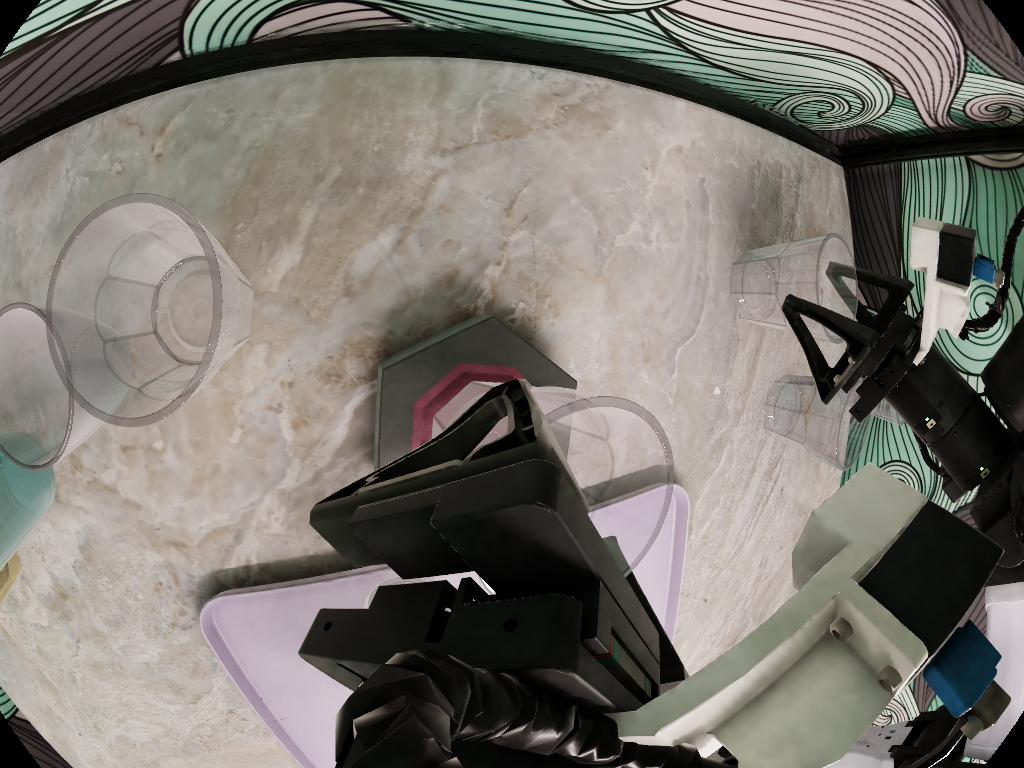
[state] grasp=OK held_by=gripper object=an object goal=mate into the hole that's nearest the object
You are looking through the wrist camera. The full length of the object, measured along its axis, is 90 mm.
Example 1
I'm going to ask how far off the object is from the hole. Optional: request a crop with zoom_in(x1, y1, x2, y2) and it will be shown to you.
zoom_in(350, 280, 600, 530)
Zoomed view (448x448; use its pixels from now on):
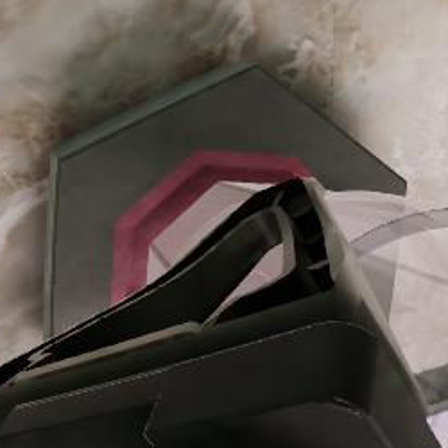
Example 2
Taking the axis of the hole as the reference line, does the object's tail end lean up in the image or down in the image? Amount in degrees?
2 degrees down
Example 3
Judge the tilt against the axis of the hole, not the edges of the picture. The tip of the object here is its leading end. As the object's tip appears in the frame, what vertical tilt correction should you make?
Tip tilted down
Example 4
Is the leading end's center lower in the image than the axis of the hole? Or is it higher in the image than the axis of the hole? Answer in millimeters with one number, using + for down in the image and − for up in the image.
2.1
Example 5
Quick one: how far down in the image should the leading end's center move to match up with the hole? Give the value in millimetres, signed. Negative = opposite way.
-2.1
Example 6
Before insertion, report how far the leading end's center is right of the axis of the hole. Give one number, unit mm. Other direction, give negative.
2.1
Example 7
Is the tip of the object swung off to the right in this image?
No.
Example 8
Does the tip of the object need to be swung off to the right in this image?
Yes.
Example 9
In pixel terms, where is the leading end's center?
(247, 286)
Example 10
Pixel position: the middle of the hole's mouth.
(236, 276)
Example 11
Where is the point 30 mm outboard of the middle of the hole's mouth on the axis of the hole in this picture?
(270, 307)
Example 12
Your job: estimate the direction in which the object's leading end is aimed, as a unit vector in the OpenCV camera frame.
[-0.42, -0.18, 0.89]
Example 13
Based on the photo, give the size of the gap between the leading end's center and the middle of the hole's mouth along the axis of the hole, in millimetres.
4.6
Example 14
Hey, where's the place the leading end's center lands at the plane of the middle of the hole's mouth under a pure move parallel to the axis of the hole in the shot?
(242, 282)
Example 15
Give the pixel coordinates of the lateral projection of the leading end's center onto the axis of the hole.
(240, 280)
